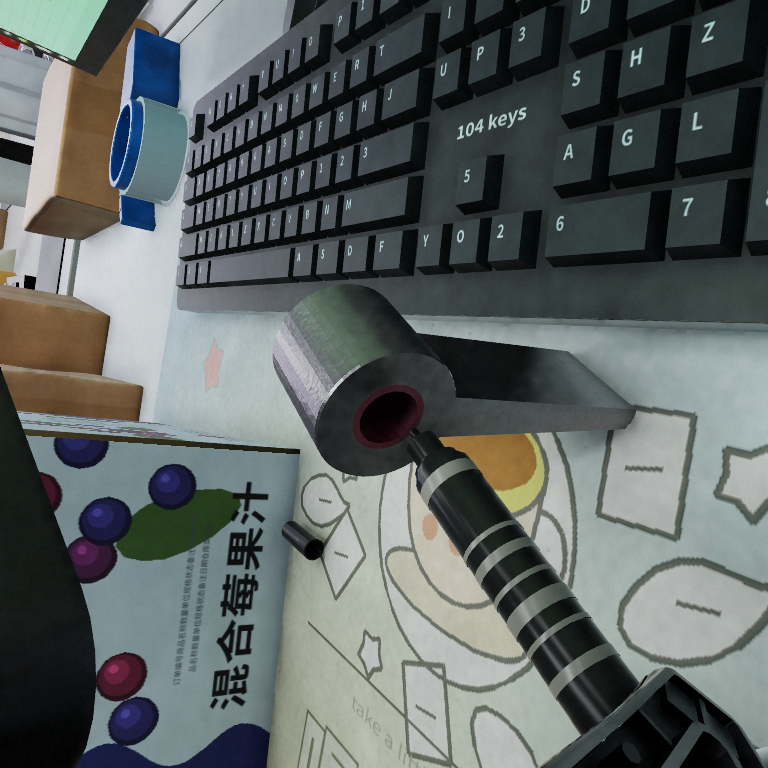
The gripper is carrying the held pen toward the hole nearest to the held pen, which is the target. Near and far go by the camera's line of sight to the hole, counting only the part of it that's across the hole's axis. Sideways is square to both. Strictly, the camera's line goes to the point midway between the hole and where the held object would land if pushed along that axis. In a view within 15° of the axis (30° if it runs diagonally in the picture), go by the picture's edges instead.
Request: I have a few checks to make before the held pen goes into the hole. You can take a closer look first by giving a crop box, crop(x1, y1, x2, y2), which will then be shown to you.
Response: crop(290, 300, 580, 590)
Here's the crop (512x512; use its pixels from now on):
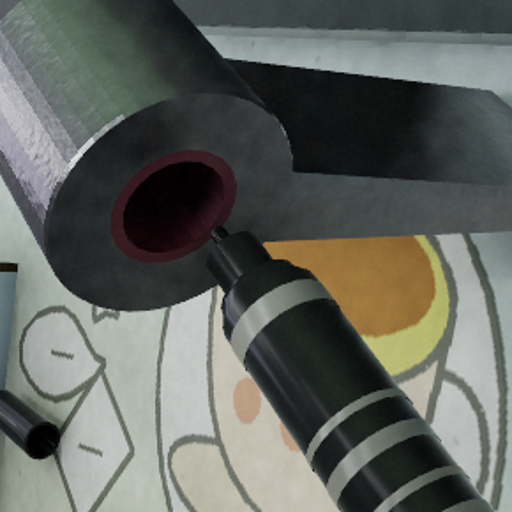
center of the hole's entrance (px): [174, 207]
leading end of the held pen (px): [215, 228]
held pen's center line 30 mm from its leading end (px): [352, 421]
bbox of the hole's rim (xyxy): [122, 161, 224, 252]
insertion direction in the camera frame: [-0.40, -0.54, 0.74]
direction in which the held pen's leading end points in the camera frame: [-0.46, -0.64, 0.62]
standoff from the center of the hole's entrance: 2.7 mm
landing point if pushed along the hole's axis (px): [205, 215]
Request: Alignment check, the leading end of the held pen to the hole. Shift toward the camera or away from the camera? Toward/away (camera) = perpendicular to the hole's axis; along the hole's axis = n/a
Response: toward
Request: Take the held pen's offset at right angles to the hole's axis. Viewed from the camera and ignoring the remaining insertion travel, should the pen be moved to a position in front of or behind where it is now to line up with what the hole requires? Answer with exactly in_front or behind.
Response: in_front
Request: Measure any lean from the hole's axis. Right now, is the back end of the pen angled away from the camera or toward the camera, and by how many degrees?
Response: Away from the camera, 9 degrees
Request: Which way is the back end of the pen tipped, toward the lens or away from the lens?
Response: Away from the lens
